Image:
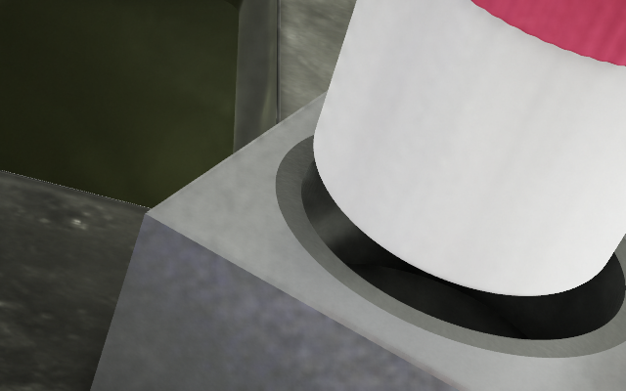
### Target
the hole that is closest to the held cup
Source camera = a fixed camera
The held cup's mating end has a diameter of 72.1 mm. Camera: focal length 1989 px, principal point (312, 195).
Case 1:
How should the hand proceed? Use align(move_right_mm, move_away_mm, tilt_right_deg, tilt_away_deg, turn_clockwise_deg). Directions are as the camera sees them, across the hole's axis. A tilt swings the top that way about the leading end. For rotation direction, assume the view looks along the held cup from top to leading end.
align(3.8, -4.8, -2, 5, 0)
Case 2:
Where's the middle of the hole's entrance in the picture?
(464, 233)
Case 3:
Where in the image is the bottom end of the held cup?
(462, 190)
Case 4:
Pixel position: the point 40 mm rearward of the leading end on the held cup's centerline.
(532, 40)
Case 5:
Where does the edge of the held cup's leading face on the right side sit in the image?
(609, 255)
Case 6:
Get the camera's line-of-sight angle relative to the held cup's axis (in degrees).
57 degrees
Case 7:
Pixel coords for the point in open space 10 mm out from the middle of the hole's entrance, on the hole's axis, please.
(480, 194)
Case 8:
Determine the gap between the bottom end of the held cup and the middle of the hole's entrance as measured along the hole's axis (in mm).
6.8 mm
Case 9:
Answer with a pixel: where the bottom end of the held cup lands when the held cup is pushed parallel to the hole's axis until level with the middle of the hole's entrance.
(452, 216)
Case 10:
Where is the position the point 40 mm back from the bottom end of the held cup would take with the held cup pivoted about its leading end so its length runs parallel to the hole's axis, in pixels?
(527, 29)
